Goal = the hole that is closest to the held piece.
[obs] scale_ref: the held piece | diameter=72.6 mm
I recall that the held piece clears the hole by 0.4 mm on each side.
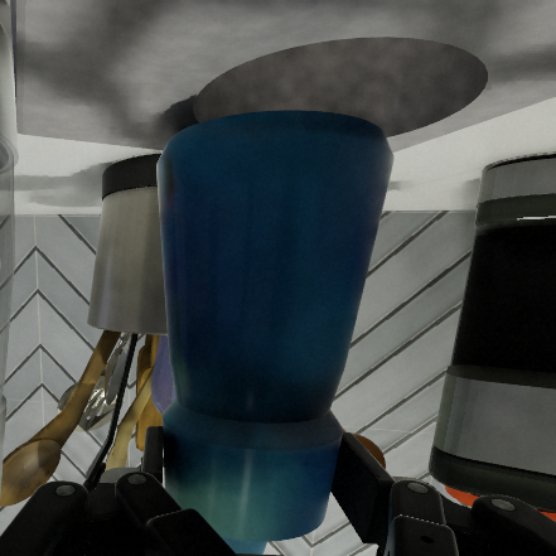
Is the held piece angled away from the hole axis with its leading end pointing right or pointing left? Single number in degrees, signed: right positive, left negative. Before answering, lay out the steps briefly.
Leading end at [270, 149]
50 mm back along its center line: [257, 309]
If it were straight, that would be at [258, 309]
The difference has a component of 0.3 px left
At about 2.94 px/mm, that's 0.3 / 2.94 = 0.1 mm
Its rear end leans asin(0.1 / 50) = 0° that way
So: 0
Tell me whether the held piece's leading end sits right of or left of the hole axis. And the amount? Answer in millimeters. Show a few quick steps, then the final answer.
Leading end at [270, 149], hole at [326, 108]
Gap along the axis ≈ 5.7 mm
Pushed straight in, it lands at [271, 129]
Its miss has a component of 52.5 px left
Scale that way ≈ 3.53 px/mm
Offset = 52.5 / 3.53 = 14.9 mm
So: 14.9 mm left
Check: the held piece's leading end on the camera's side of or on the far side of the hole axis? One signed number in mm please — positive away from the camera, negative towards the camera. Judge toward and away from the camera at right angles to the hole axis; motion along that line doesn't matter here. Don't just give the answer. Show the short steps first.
Leading end at [270, 149], hole at [326, 108]
Gap along the axis ≈ 5.7 mm
Pushed straight in, it lands at [271, 129]
Its miss has a component of 18.0 px away from the camera
Scale that way ≈ 1.2 px/mm
Offset = 18.0 / 1.2 = 15.0 mm
So: 15.0
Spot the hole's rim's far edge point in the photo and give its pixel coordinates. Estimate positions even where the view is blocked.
[316, 147]
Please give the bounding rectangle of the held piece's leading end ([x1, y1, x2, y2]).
[164, 109, 388, 175]
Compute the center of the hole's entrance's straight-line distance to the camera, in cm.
15.4 cm
